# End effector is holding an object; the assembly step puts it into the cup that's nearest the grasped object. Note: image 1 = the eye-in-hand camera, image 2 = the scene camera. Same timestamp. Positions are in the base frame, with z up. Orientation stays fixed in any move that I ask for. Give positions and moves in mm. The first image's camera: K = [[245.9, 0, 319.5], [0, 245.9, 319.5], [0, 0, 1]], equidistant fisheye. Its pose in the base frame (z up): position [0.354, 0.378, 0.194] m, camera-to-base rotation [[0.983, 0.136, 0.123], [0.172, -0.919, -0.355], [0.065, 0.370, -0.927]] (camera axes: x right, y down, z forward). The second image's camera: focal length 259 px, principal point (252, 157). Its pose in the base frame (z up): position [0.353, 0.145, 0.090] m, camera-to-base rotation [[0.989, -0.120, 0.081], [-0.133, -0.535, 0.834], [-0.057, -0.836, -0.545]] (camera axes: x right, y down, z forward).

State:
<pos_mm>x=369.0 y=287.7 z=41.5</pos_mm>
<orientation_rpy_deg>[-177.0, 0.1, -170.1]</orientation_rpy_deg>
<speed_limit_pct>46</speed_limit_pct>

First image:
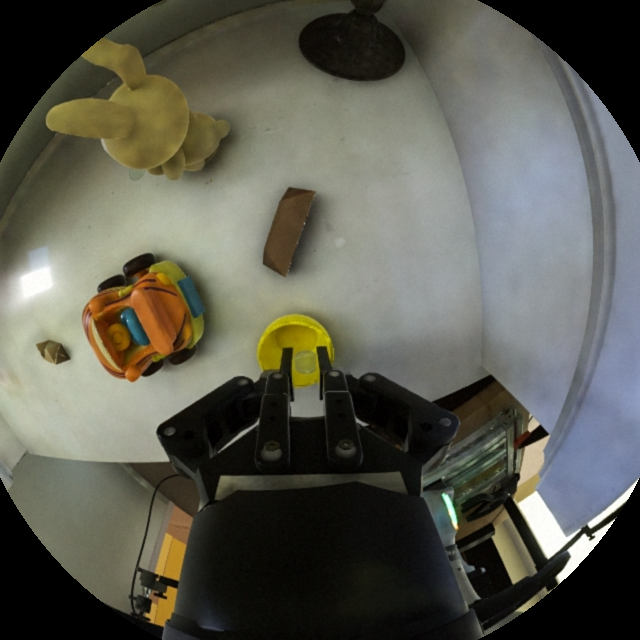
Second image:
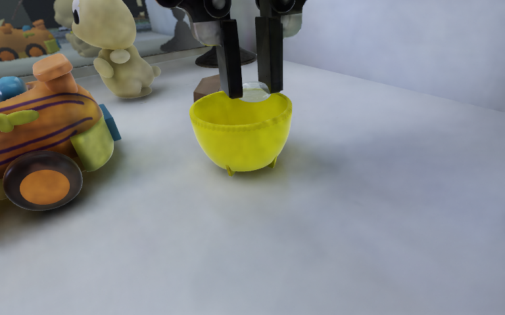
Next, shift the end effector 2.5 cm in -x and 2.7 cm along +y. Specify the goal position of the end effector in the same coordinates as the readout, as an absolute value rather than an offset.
x=344.0 y=314.7 z=41.5

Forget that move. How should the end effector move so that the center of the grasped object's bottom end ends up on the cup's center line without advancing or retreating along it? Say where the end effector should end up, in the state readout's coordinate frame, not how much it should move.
x=361.2 y=287.0 z=41.5
